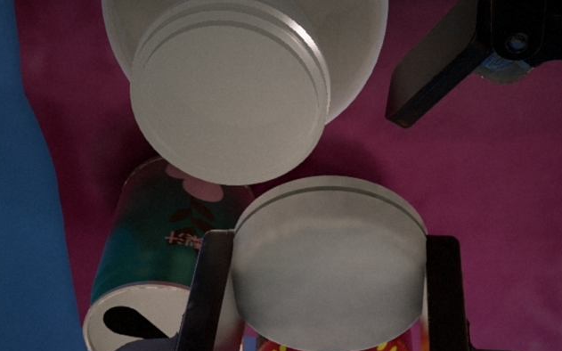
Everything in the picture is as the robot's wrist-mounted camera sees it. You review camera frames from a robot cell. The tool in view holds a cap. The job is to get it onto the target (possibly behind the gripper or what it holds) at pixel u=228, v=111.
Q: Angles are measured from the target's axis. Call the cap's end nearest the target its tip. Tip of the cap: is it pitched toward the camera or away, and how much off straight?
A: Toward, 6°
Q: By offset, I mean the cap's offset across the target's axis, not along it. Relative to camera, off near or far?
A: Far
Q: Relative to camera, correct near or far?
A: Near
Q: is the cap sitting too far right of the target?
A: yes
